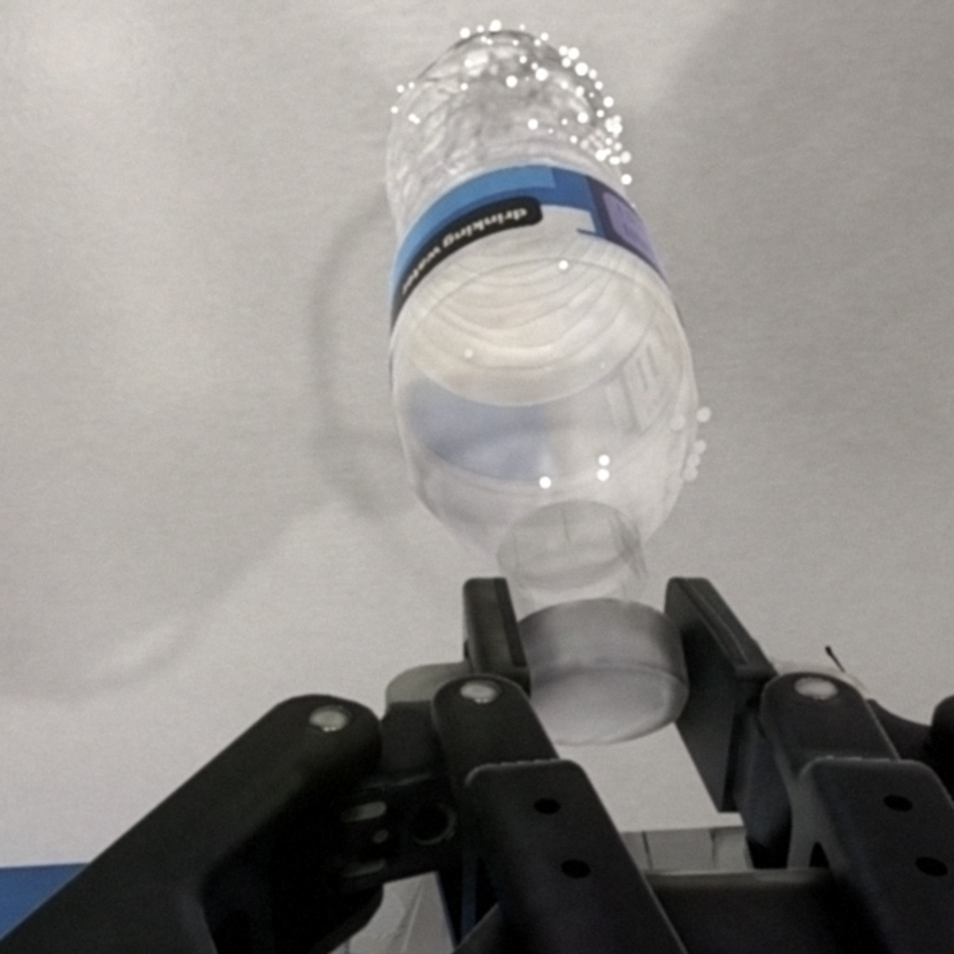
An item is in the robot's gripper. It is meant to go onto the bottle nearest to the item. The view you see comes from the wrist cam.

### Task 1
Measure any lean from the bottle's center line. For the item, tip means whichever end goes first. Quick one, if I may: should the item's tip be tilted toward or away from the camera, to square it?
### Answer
Away

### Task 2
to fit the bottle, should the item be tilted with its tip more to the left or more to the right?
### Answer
left

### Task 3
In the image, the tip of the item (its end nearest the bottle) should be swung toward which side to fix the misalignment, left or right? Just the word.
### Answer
left

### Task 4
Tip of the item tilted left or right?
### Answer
Right

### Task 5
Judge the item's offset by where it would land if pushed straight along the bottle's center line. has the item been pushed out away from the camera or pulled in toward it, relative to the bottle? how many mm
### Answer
pushed out away from the camera, 4 mm
